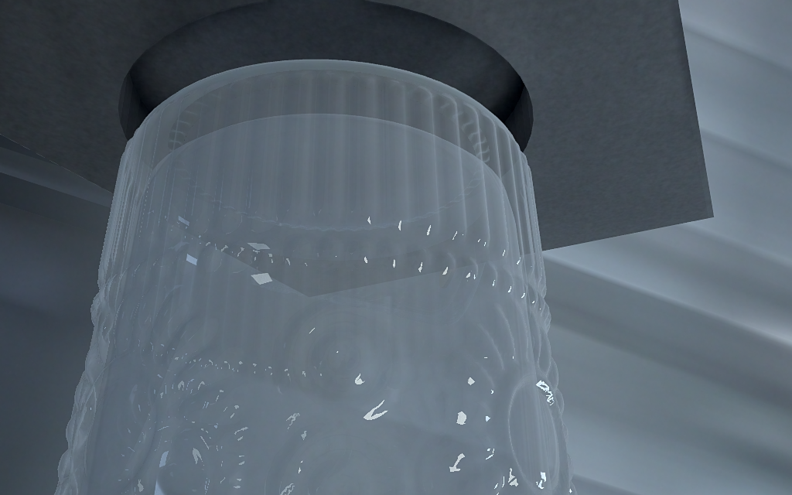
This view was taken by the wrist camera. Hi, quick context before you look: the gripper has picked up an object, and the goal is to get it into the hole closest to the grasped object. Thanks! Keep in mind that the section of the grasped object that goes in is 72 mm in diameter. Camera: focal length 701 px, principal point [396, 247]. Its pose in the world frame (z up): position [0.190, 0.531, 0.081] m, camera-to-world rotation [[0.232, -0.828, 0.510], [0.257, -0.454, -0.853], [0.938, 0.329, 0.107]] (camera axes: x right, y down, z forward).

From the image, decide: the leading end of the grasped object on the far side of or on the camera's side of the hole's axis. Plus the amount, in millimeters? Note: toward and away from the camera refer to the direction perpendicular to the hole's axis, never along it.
3.2 mm to the far side
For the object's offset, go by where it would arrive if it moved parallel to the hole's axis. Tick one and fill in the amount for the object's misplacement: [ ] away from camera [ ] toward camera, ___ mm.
Away from camera, 3.2 mm
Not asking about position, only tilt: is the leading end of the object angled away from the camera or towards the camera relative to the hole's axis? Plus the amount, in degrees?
0.7° towards
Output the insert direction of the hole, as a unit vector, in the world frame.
[0.96, 0.07, -0.28]
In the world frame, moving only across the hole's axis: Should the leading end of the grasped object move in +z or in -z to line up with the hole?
-z
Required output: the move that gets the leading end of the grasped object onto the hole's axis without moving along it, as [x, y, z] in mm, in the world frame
[-0.4, 3.1, -0.6]
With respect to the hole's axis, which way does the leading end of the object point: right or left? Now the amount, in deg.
0.8° right
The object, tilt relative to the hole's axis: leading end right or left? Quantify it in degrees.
0.8° right
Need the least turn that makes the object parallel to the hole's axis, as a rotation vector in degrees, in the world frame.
[0, 1, -1]
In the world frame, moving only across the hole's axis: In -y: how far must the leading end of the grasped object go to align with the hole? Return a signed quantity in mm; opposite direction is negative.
-3.1
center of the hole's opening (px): [331, 141]
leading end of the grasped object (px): [331, 166]
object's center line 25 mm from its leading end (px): [328, 294]
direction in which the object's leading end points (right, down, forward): [-0.01, -0.92, 0.39]
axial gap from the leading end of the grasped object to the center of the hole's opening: 3.4 mm
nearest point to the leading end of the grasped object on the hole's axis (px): [331, 157]
